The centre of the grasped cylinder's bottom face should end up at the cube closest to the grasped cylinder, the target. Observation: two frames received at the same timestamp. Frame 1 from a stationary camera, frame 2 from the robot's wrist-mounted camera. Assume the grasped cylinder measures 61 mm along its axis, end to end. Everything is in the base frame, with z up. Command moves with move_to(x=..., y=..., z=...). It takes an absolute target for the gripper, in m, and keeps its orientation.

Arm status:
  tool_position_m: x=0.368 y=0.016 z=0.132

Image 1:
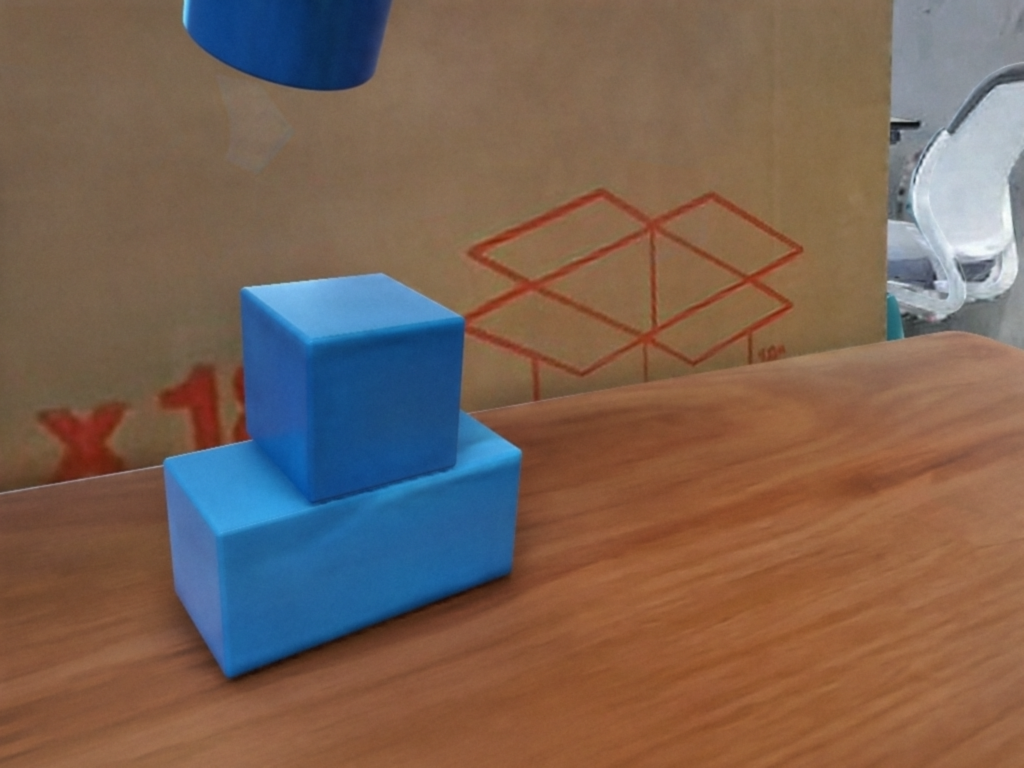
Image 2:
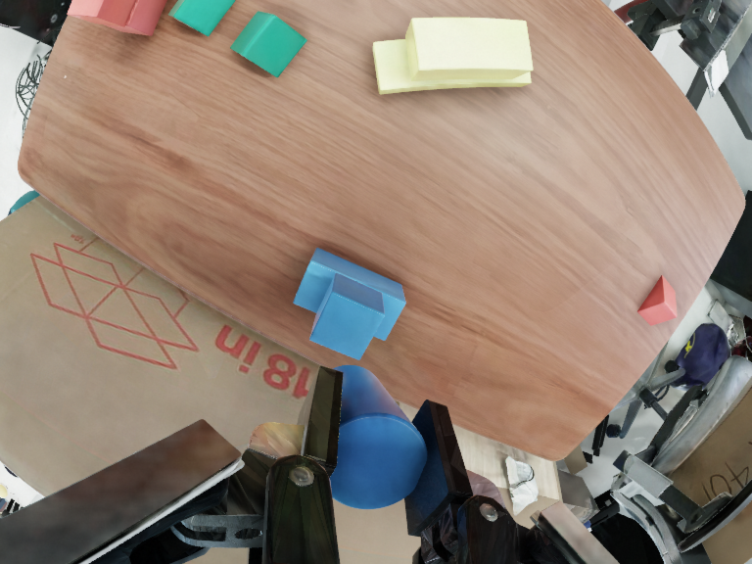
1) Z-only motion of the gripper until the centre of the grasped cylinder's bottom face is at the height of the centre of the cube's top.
move_to(x=0.368, y=0.016, z=0.091)
